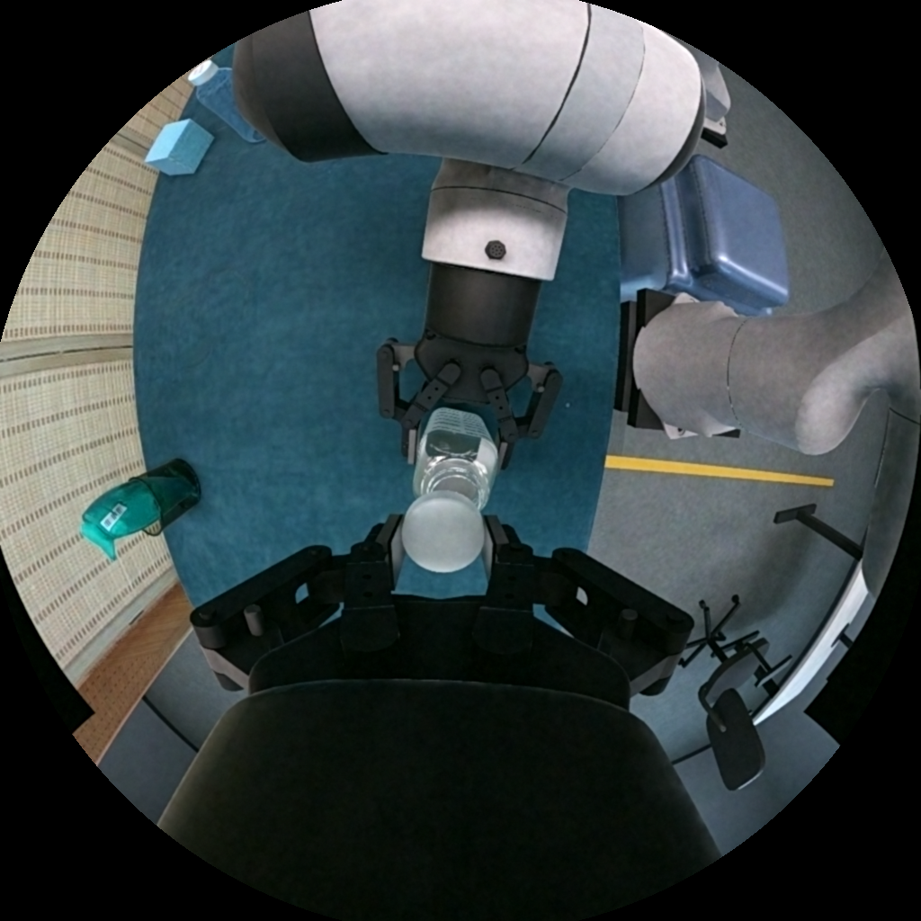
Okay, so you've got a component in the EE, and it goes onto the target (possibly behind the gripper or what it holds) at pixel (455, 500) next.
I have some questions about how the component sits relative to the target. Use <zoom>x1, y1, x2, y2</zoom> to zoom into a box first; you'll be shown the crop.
<zoom>400, 430, 560, 590</zoom>
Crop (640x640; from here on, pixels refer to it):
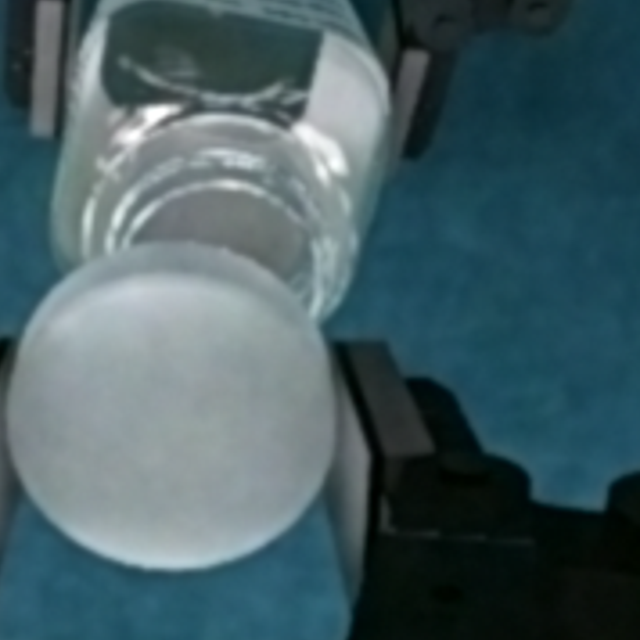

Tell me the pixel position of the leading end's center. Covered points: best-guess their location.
(172,390)

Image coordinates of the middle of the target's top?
(219,280)

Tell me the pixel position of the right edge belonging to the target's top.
(326,280)

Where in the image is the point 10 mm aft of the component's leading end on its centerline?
(171,426)

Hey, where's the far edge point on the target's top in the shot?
(218,374)

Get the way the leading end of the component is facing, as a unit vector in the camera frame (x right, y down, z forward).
[-0.03, -0.22, 0.98]

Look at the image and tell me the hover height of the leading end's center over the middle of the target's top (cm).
4.04

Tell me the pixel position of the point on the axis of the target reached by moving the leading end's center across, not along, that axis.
(223,413)

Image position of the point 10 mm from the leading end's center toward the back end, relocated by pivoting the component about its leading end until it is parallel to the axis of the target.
(171,432)

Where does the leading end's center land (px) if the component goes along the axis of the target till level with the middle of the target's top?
(178,260)

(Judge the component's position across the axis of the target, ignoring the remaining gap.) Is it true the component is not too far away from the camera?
Yes

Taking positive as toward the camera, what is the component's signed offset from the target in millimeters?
+3.2 mm

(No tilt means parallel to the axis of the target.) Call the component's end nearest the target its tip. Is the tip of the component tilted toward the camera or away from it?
away

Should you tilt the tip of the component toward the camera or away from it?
toward
